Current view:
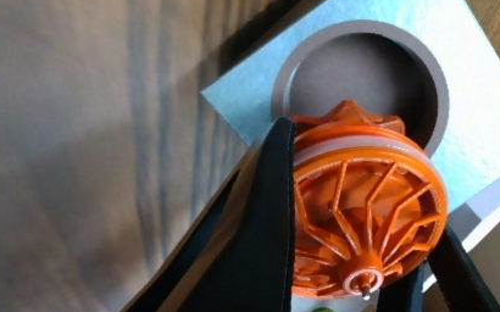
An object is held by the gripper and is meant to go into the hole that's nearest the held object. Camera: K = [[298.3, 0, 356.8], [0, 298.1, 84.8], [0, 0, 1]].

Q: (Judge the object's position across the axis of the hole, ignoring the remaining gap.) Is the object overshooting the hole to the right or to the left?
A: left

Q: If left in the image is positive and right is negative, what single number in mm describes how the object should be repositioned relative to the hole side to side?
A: -10.4 mm

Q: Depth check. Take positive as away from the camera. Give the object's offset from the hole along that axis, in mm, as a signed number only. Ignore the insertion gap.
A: +14.1

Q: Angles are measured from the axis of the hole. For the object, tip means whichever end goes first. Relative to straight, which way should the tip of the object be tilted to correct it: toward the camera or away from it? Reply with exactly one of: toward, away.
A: away

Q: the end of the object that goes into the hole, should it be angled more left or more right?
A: right
